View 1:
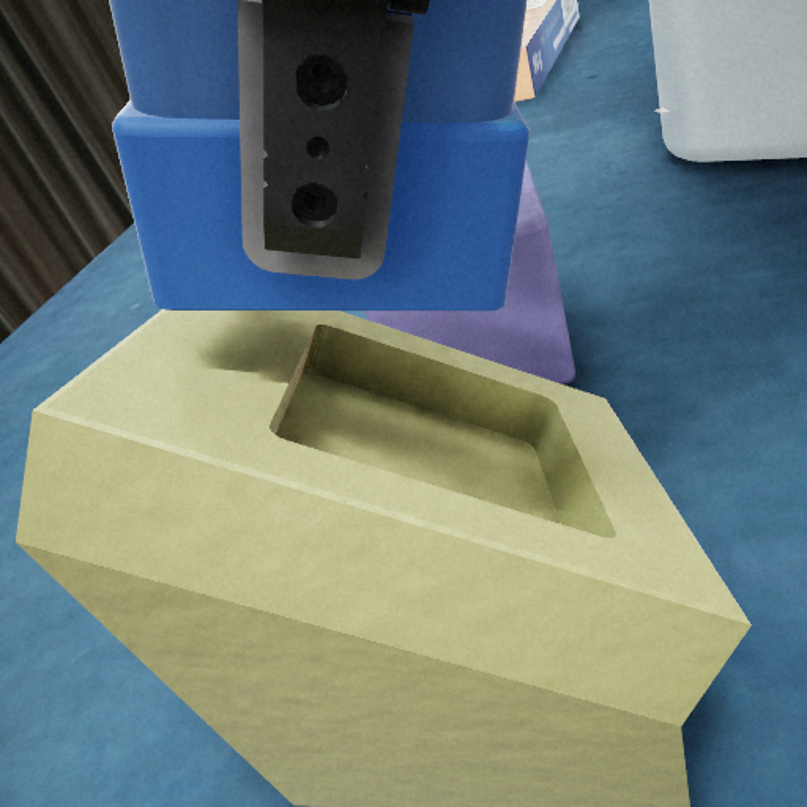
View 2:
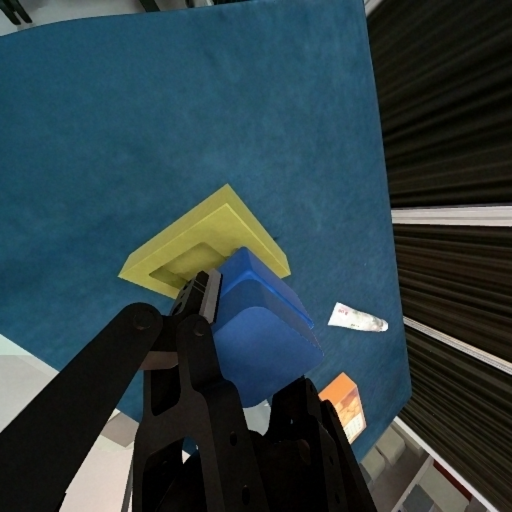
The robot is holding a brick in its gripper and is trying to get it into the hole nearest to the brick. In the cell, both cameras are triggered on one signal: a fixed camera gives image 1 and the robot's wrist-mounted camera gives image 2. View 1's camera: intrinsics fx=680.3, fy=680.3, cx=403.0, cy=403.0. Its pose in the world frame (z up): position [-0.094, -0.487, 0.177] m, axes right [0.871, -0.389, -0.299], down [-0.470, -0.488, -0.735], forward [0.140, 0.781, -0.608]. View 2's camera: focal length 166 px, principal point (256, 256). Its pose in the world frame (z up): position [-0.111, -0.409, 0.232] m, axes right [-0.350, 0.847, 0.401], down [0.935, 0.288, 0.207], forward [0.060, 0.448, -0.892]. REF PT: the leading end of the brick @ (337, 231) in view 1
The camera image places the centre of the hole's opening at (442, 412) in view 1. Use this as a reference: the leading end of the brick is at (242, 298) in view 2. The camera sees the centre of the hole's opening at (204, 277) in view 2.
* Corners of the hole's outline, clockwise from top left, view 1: (317, 321), (554, 399), (620, 542), (264, 433)
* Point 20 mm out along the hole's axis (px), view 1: (475, 329)
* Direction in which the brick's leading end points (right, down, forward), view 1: [-0.03, 0.76, 0.65]
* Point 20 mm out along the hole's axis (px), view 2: (201, 297)
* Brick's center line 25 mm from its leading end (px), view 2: (246, 323)
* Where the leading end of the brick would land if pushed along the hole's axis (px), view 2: (241, 269)
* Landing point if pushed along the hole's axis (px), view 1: (302, 347)

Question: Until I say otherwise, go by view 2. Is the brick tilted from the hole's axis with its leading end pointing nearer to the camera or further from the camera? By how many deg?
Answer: Further, 23.4 degrees

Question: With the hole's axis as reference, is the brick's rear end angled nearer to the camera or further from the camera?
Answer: Nearer

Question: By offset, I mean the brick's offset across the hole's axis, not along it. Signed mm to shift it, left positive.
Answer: 33 mm

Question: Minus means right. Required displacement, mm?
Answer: 33 mm

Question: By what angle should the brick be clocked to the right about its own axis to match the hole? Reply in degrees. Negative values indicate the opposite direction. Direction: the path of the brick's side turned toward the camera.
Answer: 6.6

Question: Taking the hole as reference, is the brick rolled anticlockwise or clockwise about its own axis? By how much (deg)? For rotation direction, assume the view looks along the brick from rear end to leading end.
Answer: Anticlockwise, 6.6 degrees

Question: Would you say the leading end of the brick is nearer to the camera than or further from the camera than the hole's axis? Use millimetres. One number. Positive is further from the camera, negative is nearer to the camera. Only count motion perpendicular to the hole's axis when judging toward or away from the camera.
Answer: -14

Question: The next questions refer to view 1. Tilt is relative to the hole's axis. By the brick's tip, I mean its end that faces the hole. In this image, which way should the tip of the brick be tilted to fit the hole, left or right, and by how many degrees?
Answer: Left, 14.8 degrees

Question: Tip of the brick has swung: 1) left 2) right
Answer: 2

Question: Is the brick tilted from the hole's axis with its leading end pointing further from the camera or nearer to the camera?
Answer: Further

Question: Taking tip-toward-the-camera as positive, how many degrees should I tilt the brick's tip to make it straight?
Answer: 18.3 degrees
